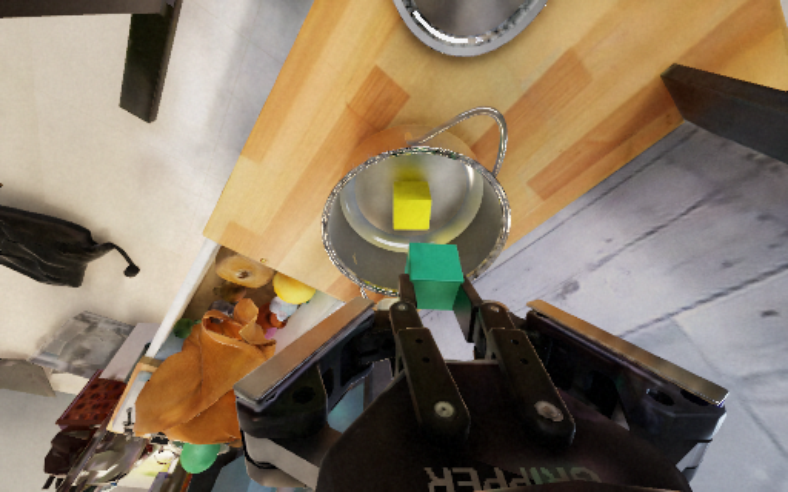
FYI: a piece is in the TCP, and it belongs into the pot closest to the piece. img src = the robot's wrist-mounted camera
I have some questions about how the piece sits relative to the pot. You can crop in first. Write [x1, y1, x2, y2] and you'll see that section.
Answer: [230, 0, 640, 410]
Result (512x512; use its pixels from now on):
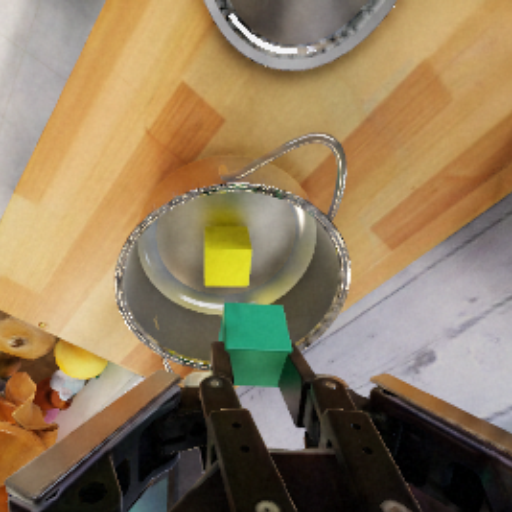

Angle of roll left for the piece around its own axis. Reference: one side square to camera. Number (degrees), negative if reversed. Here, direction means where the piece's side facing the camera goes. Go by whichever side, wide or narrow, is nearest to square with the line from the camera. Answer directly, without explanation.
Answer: -13

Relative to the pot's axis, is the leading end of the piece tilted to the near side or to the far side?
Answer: Near side

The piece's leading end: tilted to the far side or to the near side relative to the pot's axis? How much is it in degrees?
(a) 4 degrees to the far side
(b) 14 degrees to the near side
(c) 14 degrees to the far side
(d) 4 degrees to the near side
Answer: d
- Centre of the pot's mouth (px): (231, 296)
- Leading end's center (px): (248, 322)
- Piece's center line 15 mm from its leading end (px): (251, 345)
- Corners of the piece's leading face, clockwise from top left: (223, 301), (283, 304), (271, 342), (218, 339)
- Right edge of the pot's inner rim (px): (341, 282)
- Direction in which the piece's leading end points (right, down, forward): [0.00, -0.71, 0.71]
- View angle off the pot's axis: 39 degrees
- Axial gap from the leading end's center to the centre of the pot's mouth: 21 mm
